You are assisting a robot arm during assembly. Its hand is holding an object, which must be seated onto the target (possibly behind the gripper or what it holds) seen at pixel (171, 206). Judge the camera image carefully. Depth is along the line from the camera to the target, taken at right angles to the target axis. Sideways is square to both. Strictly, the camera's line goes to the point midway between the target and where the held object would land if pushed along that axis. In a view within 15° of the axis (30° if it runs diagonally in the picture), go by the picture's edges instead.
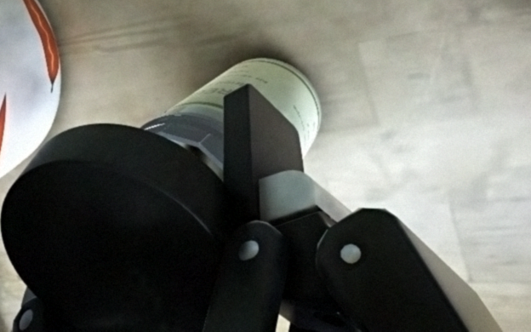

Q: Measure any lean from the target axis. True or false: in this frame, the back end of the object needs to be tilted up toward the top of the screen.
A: True

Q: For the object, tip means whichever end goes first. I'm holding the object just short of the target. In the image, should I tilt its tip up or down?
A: Down

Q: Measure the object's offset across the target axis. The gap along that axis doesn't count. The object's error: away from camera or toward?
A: Toward the camera.

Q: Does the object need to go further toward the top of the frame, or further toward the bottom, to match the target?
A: Further toward the bottom
